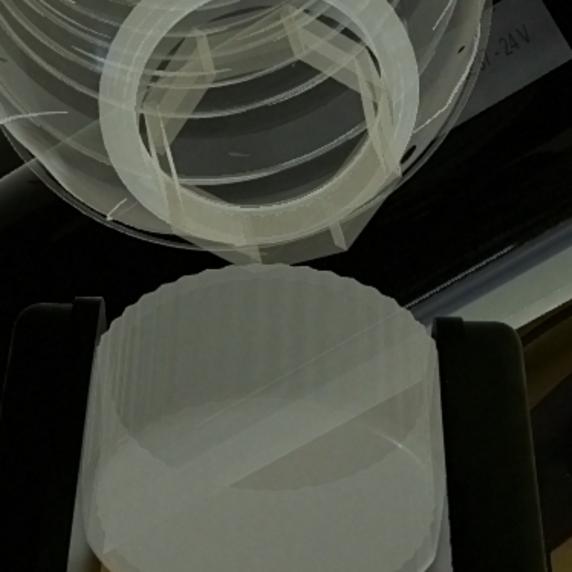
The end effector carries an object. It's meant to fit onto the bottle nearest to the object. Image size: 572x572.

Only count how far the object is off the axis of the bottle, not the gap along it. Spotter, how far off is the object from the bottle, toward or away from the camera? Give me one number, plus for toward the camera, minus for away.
-5 mm
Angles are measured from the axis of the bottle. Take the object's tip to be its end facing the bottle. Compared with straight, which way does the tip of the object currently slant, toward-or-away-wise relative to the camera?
Toward the camera
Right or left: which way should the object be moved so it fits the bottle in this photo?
right
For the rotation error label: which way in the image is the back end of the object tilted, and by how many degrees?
Left, 11°
